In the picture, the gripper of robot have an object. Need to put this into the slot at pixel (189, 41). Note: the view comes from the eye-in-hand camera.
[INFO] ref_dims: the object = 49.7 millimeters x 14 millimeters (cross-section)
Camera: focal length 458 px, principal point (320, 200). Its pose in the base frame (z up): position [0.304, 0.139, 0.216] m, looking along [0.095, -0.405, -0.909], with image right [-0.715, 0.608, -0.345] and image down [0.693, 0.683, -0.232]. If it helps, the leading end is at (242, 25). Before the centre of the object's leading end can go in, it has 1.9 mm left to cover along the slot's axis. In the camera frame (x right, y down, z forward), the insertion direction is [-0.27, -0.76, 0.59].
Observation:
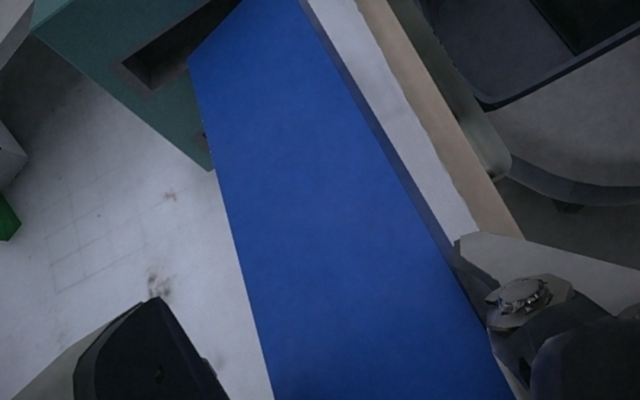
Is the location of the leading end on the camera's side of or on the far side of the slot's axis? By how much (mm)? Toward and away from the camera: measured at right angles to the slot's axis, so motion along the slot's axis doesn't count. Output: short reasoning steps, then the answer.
Leading end at (242, 25), slot at (189, 41)
Gap along the axis ≈ 1.9 mm
Pushed straight in, it lands at (241, 22)
Its miss has a component of 9.6 px towards the camera
Scale that way ≈ 2.4 px/mm
Offset = 9.6 / 2.4 = 4.0 mm
So: Camera's side, 4.0 mm
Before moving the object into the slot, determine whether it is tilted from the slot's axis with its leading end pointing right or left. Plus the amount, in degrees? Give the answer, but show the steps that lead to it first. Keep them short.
Leading end at (242, 25)
50 mm back along its center line: (277, 109)
If it were straight, that would be at (268, 109)
The difference has a component of 8.3 px right
At about 3.13 px/mm, that's 8.3 / 3.13 = 2.7 mm
Its back end leans asin(2.7 / 50) = 3° that way, so its leading end points left
So: Left, 3 degrees
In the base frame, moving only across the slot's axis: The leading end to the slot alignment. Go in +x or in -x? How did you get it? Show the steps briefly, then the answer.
Move right ≈ -20.9 mm, along [-0.84, 0.37, -0.40]
Move away from the camera ≈ 4.0 mm, along [0.47, 0.11, -0.88]
x: -20.9 × -0.84 + 4.0 × 0.47 = 19.4 mm
So: +x
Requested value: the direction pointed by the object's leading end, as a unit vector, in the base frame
[-0.24, -0.94, -0.23]
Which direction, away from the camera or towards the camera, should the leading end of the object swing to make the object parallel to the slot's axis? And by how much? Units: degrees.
Away, 1 degree
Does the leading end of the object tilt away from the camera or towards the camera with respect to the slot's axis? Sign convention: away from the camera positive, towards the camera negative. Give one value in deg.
-1
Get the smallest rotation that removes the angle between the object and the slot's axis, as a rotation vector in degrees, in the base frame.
[2, 0, -2]
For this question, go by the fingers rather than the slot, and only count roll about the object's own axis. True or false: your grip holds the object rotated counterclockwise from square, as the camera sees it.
True
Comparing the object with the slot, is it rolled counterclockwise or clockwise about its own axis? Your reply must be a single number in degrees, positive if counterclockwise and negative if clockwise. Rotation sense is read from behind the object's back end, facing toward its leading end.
11
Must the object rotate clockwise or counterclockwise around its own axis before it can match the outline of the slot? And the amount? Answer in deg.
Clockwise, 11 degrees
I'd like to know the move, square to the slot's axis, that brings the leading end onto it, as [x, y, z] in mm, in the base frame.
[19.4, -7.4, 4.9]
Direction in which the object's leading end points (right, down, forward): [-0.32, -0.76, 0.57]
